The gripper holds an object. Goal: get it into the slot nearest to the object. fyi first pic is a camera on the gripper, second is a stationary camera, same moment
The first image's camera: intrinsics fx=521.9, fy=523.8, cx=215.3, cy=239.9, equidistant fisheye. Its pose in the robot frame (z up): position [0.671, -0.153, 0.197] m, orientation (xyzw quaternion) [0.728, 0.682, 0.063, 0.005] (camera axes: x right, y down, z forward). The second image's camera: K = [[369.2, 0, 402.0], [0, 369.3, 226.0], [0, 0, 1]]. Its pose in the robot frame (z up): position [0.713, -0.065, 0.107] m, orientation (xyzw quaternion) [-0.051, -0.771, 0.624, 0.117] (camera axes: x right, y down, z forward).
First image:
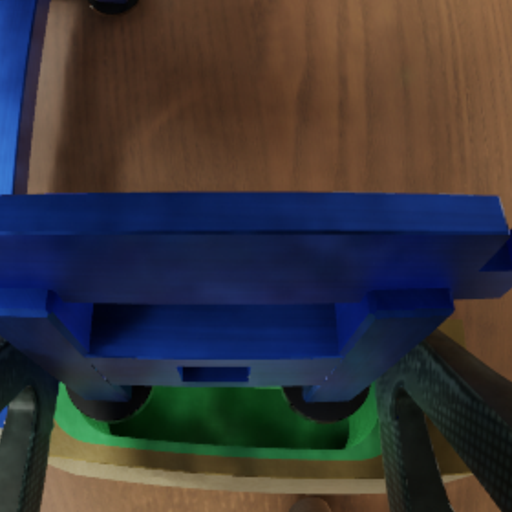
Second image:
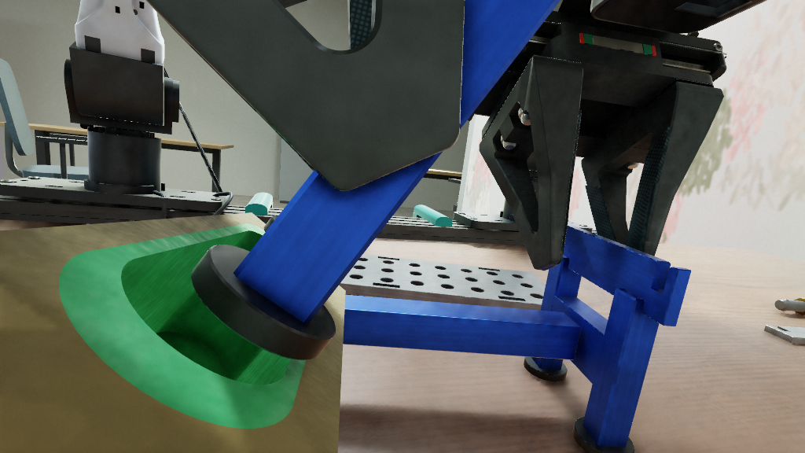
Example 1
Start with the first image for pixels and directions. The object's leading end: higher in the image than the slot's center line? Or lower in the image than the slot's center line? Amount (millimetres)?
Higher, 3 mm
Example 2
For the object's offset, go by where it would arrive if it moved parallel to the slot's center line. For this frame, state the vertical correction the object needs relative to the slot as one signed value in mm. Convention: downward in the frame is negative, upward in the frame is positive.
-3 mm
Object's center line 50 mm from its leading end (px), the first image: (212, 312)
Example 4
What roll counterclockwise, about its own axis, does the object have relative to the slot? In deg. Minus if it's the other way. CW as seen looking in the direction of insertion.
4
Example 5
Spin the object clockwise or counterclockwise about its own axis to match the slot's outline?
Clockwise
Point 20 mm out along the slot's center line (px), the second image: (324, 207)
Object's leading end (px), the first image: (217, 381)
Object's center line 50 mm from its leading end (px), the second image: (424, 91)
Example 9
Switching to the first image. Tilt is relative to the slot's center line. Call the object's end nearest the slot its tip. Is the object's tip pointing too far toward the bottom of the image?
No
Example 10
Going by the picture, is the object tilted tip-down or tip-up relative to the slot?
tip-up
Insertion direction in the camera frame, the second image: [-0.66, 0.75, -0.05]
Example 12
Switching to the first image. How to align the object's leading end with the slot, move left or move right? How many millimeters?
Right, 2 mm
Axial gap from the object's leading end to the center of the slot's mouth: 4 mm
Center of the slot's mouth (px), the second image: (260, 278)
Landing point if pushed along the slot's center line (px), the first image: (217, 385)
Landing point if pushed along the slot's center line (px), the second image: (272, 283)
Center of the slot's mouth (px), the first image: (227, 395)
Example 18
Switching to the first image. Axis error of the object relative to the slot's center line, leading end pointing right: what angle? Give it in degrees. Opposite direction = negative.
-1
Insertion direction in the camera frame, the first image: [0.03, 0.52, 0.86]
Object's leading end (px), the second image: (284, 270)
